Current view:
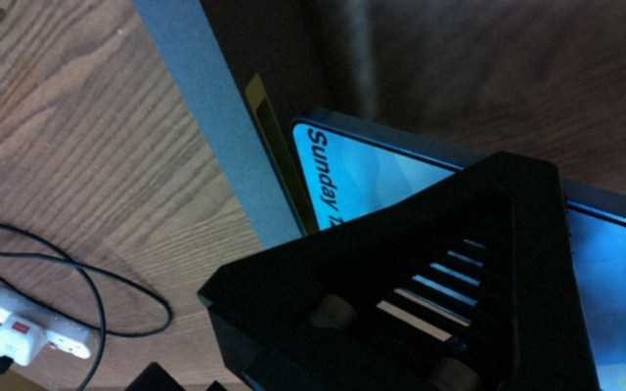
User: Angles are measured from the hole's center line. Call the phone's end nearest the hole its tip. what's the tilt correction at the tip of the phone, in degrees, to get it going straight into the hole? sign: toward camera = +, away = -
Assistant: +12°

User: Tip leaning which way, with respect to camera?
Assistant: Away from the camera.

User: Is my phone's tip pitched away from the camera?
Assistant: Yes.

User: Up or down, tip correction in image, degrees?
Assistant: Down 19°
